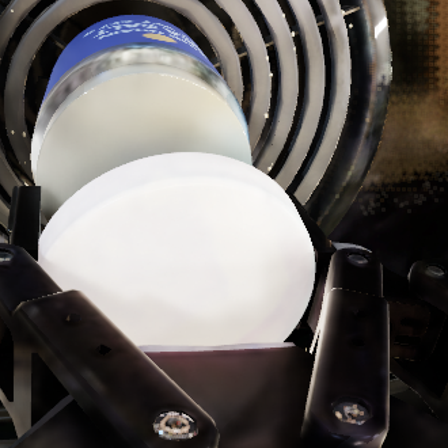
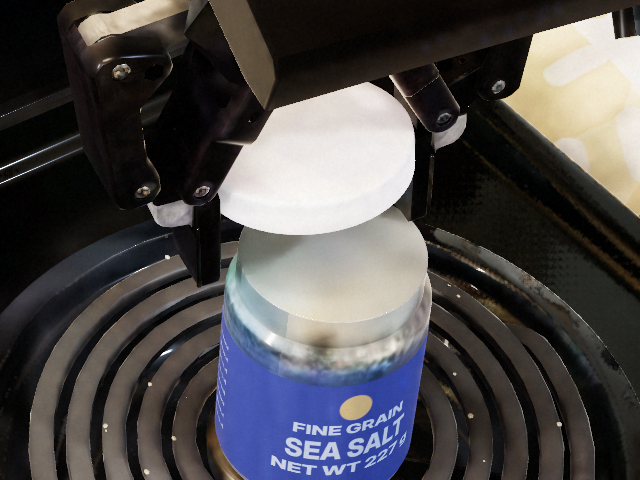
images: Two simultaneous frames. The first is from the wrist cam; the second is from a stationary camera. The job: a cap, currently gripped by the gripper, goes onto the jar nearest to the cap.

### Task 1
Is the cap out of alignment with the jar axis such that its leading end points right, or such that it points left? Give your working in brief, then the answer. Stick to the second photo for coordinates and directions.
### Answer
Leading end at (305, 165)
10 mm back along its center line: (304, 138)
If it were straight, that would be at (308, 140)
The difference has a component of 4.0 px left
At about 3.38 px/mm, that's 4.0 / 3.38 = 1.2 mm
Its rear end leans asin(1.2 / 10) = 7° that way, so its leading end points right
=> right
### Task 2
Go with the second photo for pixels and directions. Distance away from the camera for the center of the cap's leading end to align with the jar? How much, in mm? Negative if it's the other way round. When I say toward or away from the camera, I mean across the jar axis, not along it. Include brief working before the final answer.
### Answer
The second photo: leading end at (305, 165), jar at (333, 251)
The first photo: leading end at (170, 274), jar at (145, 180)
Let g be the gap along the axis, d the offset away from the second photo's camera, and s the offset to the right in the second photo
s ≈ -11.3 mm
In the second photo it looks 24.6 mm out along the axis: 0.71 g + 0.7 d + 0.01 s = 24.6
In the first photo it looks 1.5 mm across the axis (right is positive): -0.71 d - 0.7 s = 1.5
Solving: g = 25.9 mm, d = 9.0 mm
=> -9.0
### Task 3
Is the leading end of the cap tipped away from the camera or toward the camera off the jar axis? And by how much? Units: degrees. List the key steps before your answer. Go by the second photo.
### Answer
If it were straight, the cap would be seen about 48° from end-on
It's seen about 52° from end-on
Its rear end leans 52 - 48 = 4° away from the camera, so its leading end points toward the camera
=> 4° toward
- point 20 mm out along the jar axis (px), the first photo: (151, 212)
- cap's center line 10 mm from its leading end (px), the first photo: (177, 301)
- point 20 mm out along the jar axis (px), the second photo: (339, 204)
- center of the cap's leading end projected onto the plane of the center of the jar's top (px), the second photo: (298, 227)
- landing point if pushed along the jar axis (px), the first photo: (160, 225)
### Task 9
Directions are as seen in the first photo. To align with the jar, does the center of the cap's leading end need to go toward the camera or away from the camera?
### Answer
toward
